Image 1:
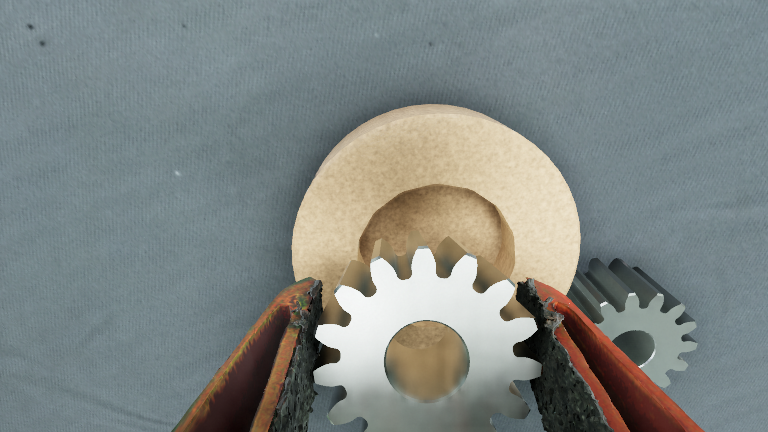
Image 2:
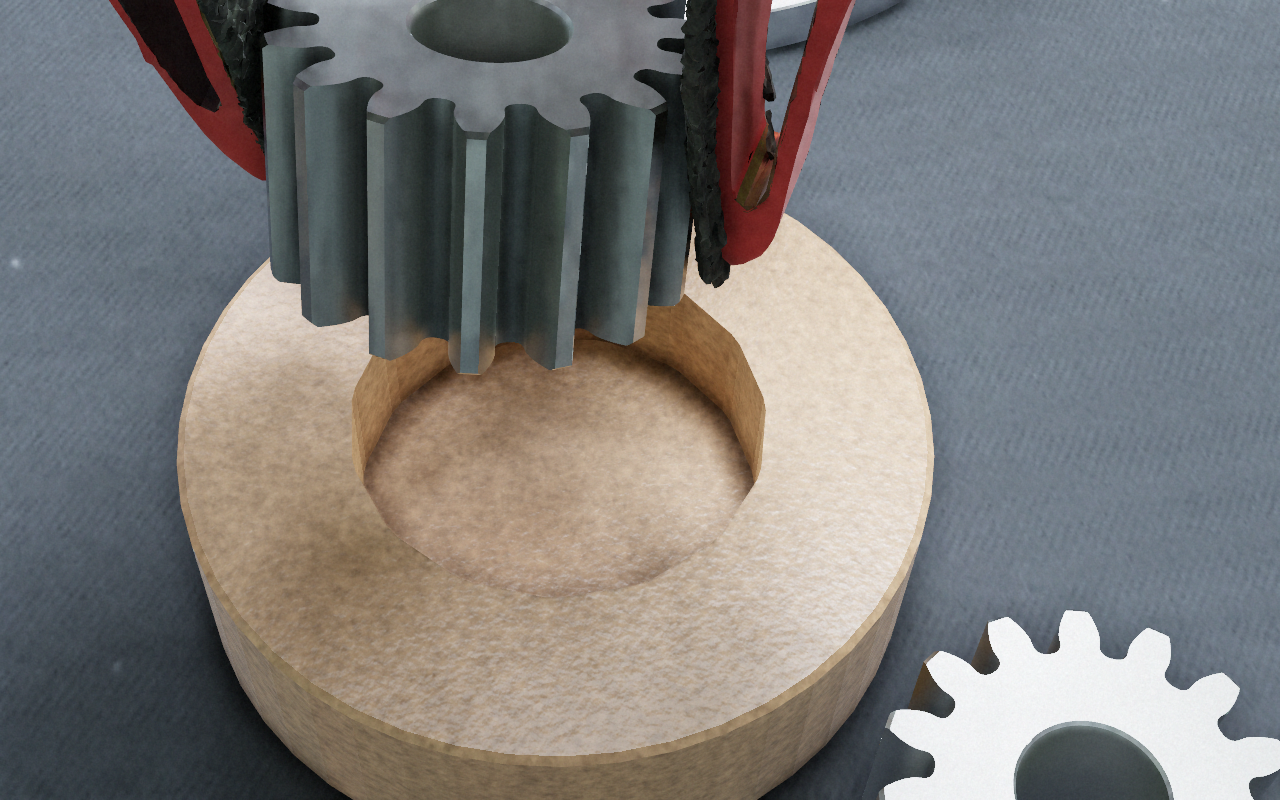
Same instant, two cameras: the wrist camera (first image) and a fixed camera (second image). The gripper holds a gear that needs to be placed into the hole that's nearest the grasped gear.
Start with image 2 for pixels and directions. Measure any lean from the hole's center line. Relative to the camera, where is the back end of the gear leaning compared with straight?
Away from the camera

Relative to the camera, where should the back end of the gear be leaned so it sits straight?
Toward the camera

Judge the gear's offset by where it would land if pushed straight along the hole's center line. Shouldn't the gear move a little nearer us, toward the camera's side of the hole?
Yes

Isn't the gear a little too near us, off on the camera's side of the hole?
No

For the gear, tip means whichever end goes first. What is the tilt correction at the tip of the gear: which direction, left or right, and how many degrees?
Right, 4°

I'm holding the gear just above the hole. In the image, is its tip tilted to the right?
No
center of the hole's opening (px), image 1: [436, 260]
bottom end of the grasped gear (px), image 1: [417, 318]
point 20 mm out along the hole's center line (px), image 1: [445, 295]
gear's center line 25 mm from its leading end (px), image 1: [426, 361]
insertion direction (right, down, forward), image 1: [-0.01, -0.35, 0.94]
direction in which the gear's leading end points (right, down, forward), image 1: [0.01, -0.08, 1.00]
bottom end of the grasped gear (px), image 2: [481, 252]
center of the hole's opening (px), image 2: [559, 416]
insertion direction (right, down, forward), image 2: [-0.04, 0.60, 0.80]
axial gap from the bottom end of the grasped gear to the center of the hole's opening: 27.5 mm
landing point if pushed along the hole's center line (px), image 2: [490, 412]
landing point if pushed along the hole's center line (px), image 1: [410, 265]
